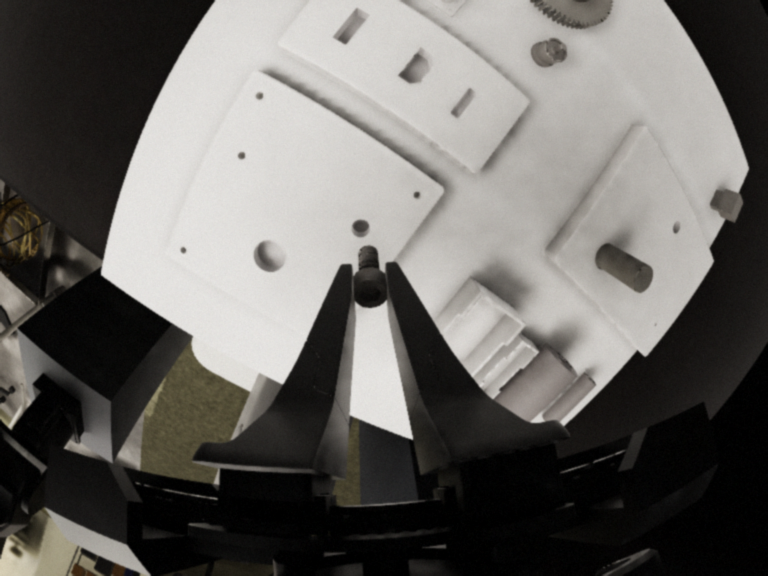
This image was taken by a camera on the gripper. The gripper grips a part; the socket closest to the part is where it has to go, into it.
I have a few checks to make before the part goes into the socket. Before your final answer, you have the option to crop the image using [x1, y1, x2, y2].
[280, 190, 400, 310]
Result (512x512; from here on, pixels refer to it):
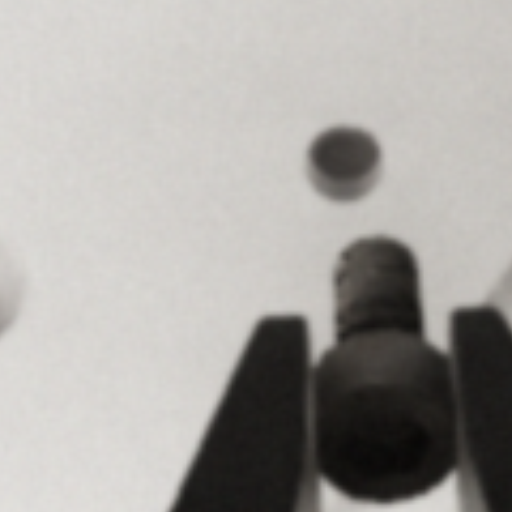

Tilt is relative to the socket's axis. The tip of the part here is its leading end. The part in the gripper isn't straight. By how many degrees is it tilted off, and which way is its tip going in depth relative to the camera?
12°, tip toward the camera

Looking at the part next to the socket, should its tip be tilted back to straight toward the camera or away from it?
Its tip should be tilted back away from the camera.

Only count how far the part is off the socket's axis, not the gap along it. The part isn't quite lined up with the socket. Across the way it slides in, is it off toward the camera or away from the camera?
away

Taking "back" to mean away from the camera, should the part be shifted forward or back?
forward

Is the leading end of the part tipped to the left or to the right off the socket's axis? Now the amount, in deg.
0 degrees

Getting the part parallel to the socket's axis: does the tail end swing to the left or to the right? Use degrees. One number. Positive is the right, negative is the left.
0
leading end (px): (375, 269)
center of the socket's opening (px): (344, 164)
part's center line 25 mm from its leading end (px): (384, 422)
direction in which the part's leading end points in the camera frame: [-0.07, -0.60, 0.80]

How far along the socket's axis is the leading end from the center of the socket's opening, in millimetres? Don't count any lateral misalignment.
Unclear when looking along the axis: roughly 19 to 36 mm. A look from the side would help.
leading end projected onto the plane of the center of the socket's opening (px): (370, 194)
